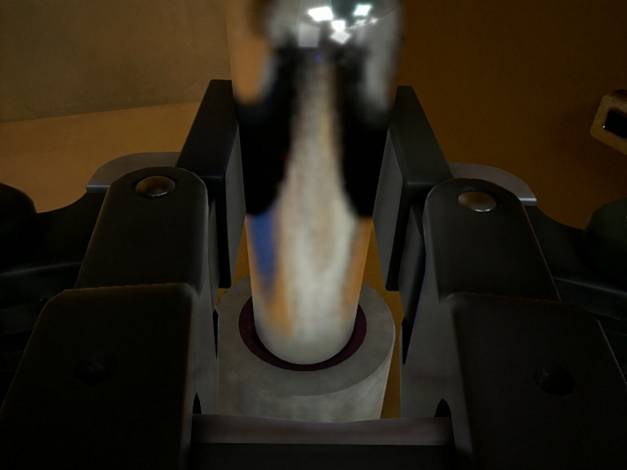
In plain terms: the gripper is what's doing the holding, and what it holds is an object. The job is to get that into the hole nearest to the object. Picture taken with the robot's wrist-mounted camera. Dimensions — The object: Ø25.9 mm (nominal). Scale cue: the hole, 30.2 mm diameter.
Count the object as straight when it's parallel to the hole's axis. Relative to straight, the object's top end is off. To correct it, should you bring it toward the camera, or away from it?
away
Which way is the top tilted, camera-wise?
Toward the camera.
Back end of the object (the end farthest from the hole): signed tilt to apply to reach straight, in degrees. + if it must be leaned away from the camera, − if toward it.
14°
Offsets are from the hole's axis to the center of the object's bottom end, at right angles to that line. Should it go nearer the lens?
No
